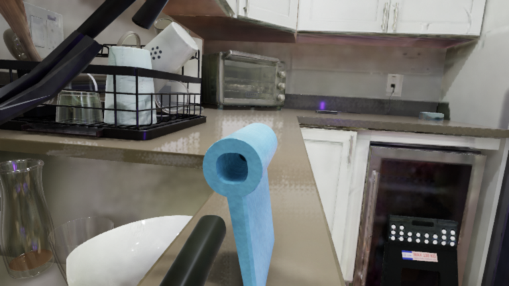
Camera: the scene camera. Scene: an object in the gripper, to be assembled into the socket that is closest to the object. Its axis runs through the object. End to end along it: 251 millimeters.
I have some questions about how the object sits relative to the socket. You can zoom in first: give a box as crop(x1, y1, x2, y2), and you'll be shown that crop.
crop(140, 86, 340, 286)
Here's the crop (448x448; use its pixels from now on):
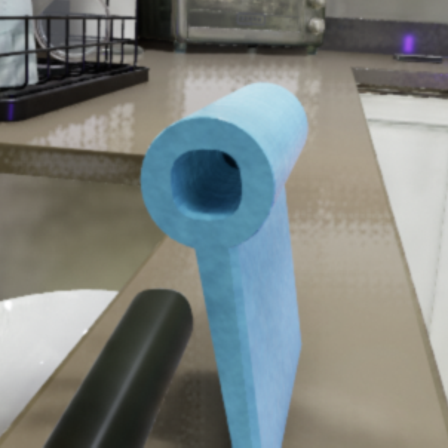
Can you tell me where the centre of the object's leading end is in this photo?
[165, 310]
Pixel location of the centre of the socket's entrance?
[206, 185]
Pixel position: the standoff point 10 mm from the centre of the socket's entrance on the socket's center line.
[189, 201]
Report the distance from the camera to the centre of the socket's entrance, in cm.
10.6 cm
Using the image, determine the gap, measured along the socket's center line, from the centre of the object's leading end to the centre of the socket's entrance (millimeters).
26.2
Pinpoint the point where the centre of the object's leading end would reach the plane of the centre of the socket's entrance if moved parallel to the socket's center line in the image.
[213, 241]
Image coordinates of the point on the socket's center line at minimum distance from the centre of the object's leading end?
[155, 236]
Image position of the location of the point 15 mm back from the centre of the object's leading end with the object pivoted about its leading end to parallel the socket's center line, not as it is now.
[122, 373]
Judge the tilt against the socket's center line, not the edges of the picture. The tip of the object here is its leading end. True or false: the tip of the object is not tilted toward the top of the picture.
False
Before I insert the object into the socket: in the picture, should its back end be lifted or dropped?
Lifted
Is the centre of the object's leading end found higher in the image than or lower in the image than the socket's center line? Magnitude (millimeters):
9.7 mm lower
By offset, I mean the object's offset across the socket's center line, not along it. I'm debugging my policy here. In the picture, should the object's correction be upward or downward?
Upward
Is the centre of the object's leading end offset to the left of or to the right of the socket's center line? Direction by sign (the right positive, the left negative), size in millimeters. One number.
1.1
